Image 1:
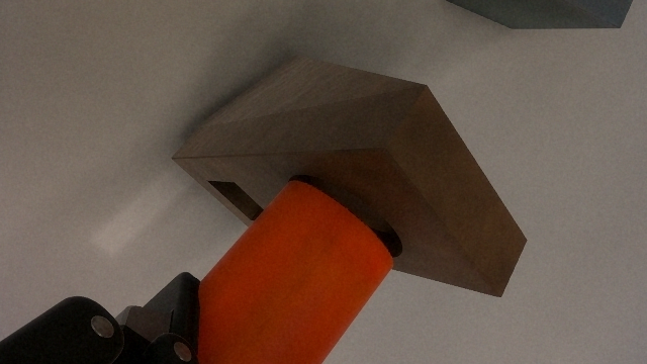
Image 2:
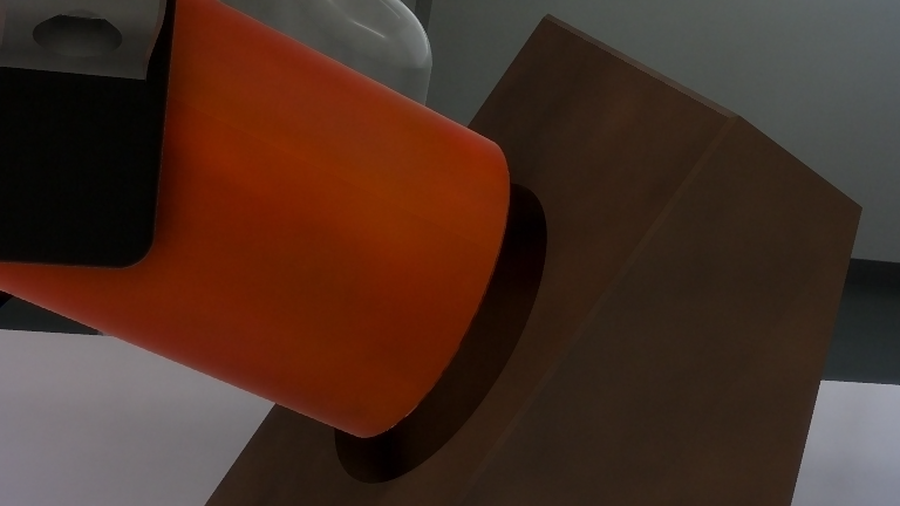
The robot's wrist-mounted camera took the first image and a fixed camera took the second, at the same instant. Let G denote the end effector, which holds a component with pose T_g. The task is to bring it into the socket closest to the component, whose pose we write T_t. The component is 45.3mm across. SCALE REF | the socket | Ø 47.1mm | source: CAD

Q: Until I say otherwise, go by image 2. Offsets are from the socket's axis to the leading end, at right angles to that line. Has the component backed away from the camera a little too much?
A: Yes
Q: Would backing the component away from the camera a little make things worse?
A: Yes
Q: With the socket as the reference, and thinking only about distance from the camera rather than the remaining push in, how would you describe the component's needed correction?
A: Closer to the camera
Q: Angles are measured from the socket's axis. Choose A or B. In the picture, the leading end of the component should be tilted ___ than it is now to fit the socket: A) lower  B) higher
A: A
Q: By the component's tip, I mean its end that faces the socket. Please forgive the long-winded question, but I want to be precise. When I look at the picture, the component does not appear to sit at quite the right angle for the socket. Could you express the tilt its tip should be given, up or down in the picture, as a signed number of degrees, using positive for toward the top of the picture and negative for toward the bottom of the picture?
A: -6°
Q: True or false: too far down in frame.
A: False
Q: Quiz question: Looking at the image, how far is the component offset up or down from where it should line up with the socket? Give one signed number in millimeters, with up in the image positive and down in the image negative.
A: +4 mm
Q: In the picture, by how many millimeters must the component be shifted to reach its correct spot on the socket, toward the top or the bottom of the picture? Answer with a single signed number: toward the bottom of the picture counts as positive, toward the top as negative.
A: +4 mm
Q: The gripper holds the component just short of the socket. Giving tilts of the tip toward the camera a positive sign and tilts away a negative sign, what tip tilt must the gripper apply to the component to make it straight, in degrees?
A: -3°
